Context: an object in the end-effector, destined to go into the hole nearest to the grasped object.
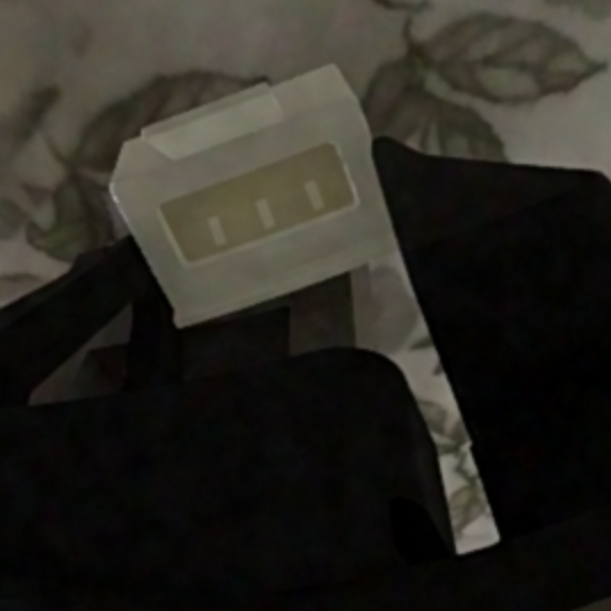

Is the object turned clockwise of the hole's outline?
No.
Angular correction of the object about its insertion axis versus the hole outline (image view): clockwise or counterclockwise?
clockwise
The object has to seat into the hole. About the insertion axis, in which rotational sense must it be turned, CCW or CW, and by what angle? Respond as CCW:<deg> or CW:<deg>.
CW:8
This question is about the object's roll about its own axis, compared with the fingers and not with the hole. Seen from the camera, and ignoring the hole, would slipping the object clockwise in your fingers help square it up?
Yes
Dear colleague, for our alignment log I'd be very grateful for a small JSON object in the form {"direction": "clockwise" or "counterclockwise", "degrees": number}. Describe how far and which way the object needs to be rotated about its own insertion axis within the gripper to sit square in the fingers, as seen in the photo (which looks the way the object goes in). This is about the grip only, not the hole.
{"direction": "clockwise", "degrees": 8}
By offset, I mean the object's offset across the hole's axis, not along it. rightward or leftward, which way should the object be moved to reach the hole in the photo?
leftward
